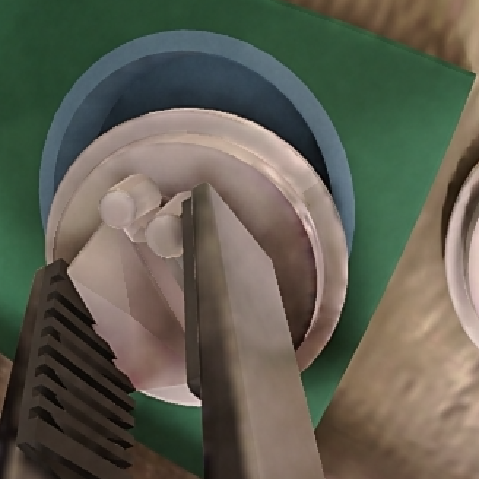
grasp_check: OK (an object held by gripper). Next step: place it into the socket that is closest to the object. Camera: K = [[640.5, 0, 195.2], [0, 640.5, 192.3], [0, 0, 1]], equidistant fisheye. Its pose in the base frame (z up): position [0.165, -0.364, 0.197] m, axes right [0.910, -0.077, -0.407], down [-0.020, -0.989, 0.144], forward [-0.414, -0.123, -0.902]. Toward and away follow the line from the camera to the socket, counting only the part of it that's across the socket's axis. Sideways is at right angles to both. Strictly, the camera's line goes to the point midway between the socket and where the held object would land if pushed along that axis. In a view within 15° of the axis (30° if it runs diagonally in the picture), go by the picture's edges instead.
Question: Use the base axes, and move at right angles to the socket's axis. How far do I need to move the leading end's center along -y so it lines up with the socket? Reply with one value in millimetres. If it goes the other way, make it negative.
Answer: -11
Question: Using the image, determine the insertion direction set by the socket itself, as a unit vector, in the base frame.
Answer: [0.00, 0.00, -1.00]
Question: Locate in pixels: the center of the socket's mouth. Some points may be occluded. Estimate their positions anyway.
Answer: (179, 207)
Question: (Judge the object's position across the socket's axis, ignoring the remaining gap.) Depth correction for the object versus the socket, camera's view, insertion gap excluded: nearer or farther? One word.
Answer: farther
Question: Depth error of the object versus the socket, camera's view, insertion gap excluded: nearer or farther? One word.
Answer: nearer
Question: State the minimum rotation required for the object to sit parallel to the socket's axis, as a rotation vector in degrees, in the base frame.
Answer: [-3, -10, 0]
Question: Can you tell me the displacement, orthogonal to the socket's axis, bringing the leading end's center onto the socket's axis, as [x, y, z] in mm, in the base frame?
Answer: [-6.8, 10.7, 0.0]
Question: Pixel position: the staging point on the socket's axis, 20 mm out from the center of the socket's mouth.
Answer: (137, 223)
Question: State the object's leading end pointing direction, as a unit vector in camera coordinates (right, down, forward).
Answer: [0.24, -0.20, 0.95]
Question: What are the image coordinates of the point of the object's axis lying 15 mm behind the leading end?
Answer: (173, 285)
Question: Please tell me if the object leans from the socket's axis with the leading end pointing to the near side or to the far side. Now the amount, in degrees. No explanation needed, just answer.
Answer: 8° to the far side
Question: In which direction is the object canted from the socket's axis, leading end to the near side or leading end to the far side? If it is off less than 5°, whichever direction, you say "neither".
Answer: far side
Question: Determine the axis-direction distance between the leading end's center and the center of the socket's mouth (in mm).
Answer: 10
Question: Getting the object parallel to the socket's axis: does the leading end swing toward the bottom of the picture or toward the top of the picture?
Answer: down
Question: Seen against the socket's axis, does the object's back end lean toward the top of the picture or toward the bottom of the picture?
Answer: down
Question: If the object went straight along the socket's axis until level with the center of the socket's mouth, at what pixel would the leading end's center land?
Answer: (209, 252)
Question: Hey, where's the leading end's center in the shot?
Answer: (192, 262)
